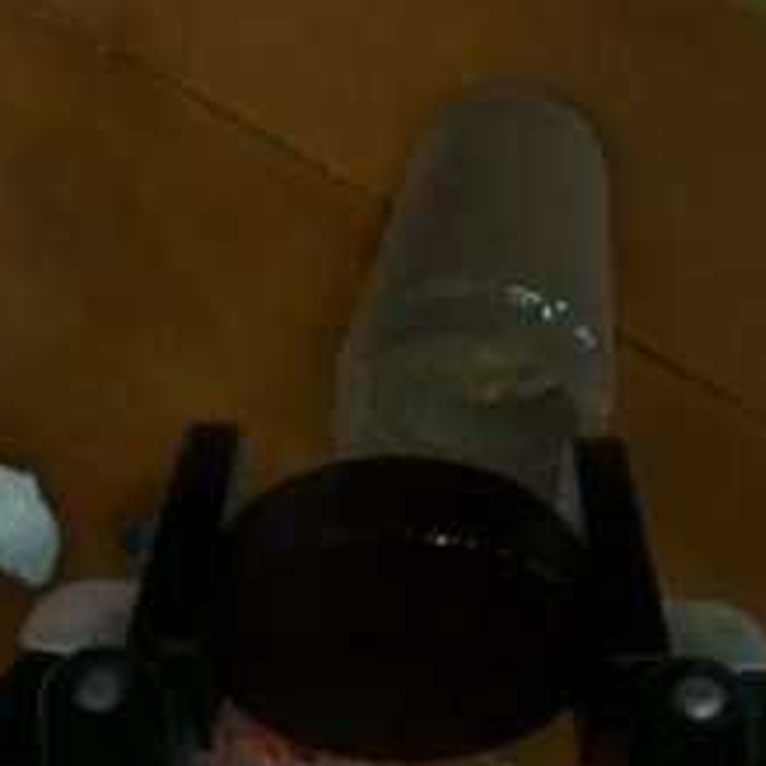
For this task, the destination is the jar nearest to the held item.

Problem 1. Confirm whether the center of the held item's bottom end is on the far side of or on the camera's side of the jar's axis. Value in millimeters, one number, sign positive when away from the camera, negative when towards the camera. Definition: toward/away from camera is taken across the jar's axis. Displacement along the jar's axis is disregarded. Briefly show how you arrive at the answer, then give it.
Leading end at (400,588), jar at (467,446)
Gap along the axis ≈ 29.2 mm
Pushed straight on, it lands at (433,432)
Its miss has a component of 8.6 px towards the camera
Scale that way ≈ 5.26 px/mm
Offset = 8.6 / 5.26 = 1.6 mm
So: -1.6

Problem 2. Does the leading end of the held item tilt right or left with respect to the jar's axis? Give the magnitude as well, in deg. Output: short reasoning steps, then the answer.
Leading end at (400,588)
10 mm back along its center line: (399,654)
If it were straight, that would be at (386,654)
The difference has a component of 12.3 px right
At about 9.02 px/mm, that's 12.3 / 9.02 = 1.4 mm
Its back end leans asin(1.4 / 10) = 8° that way, so its leading end points left
So: left, 8°

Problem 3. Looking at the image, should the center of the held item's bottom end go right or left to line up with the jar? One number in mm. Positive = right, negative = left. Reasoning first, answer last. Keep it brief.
Leading end at (400,588), jar at (467,446)
Gap along the axis ≈ 29.2 mm
Pushed straight on, it lands at (433,432)
Its miss has a component of 35.8 px left
Scale that way ≈ 7.13 px/mm
Offset = 35.8 / 7.13 = 5.0 mm
So: 5.0

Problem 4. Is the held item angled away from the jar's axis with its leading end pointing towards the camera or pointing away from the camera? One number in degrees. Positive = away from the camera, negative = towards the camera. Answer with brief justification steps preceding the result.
If it were straight, the held item would be seen about 51° from end-on
It's seen about 50° from end-on
Its back end leans 51 - 50 = 1° towards the camera, so its leading end points away from the camera
So: 1
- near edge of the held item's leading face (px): (422,454)
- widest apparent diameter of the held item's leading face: 371 px
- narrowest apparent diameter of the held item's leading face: 238 px
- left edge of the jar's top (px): (332,422)
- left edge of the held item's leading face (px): (214,568)
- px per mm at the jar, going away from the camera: 5.2
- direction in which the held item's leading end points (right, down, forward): [0.01, -0.43, 0.90]
